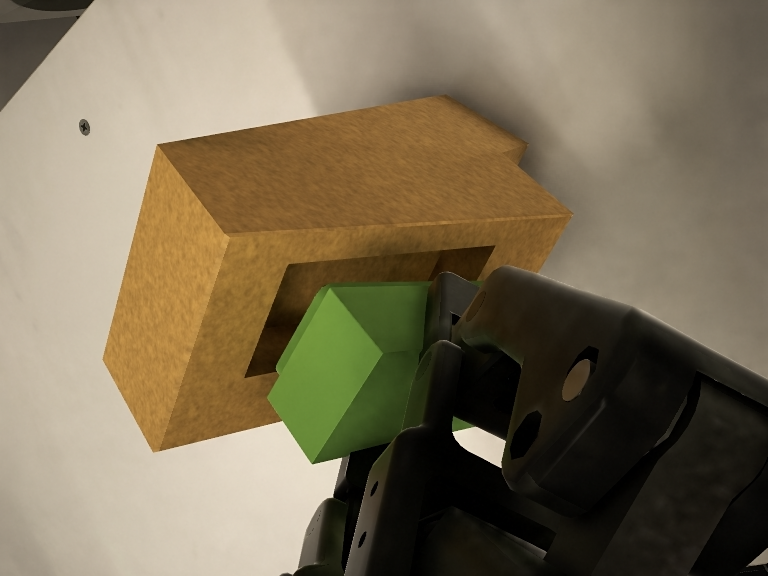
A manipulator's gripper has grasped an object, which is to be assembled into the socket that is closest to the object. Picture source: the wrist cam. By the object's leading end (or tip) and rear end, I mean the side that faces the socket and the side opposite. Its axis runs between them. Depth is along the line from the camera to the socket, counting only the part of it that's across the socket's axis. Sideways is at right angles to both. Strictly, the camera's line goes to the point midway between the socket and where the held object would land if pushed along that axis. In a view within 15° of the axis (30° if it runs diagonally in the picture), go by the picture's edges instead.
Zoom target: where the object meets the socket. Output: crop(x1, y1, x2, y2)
crop(160, 136, 600, 576)
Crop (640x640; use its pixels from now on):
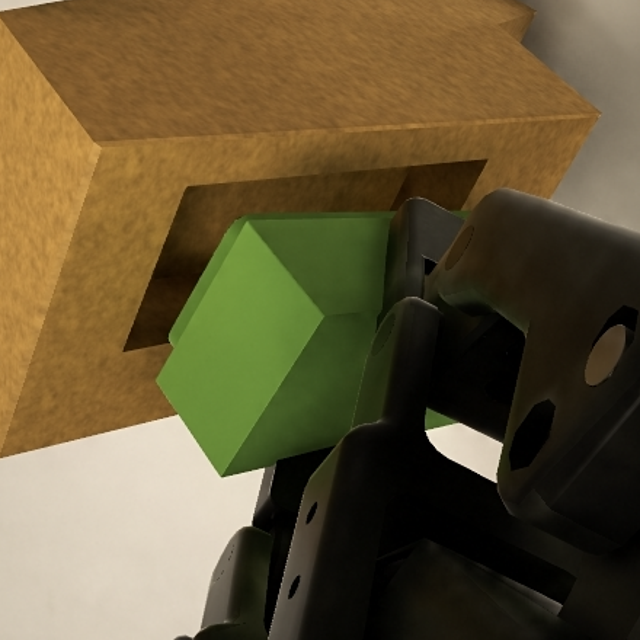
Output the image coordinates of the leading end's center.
[331, 271]
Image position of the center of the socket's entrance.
[317, 249]
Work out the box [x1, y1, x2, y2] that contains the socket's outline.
[122, 158, 488, 352]
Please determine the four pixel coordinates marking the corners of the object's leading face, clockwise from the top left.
[235, 211], [478, 208], [404, 316], [160, 344]
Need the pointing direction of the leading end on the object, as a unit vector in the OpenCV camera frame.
[-0.56, -0.65, 0.51]
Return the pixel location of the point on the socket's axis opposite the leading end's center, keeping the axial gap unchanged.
[329, 263]
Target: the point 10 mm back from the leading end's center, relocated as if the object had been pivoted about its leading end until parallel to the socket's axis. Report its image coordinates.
[366, 311]
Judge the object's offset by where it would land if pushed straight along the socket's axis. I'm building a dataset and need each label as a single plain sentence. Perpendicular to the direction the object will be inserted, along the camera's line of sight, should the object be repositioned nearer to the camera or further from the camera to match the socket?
It should be repositioned nearer to the camera.
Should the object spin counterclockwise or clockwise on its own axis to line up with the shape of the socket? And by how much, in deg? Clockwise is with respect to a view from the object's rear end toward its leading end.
7 degrees counterclockwise
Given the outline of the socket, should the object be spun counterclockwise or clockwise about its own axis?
Counterclockwise
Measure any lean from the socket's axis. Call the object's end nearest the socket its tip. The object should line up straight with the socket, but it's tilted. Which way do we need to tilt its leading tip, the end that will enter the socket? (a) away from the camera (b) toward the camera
a
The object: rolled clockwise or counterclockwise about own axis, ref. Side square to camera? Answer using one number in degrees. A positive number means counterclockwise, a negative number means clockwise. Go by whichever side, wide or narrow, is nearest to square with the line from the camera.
34
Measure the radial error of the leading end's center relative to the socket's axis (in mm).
2
